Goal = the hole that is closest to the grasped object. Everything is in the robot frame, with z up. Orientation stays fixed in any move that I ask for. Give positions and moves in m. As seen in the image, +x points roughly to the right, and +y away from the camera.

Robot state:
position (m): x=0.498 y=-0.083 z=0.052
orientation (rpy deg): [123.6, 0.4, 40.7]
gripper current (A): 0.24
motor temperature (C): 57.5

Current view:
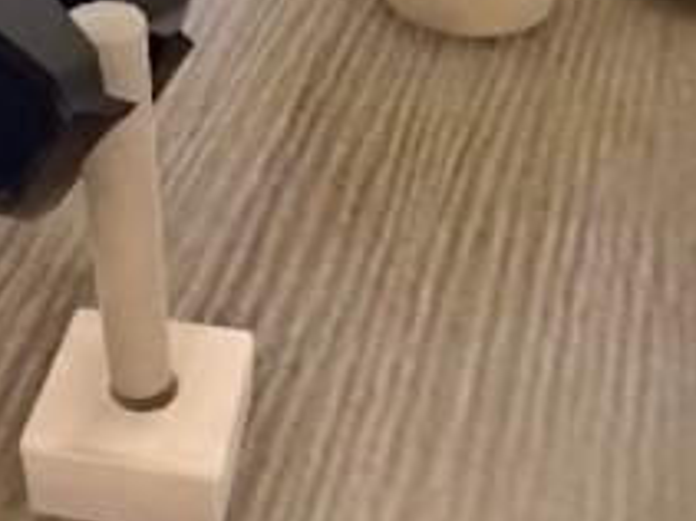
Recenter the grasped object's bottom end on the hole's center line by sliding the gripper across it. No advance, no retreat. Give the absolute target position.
x=0.499 y=-0.082 z=0.052
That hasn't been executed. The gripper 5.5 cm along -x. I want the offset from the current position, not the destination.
x=-0.055 y=0.000 z=0.000
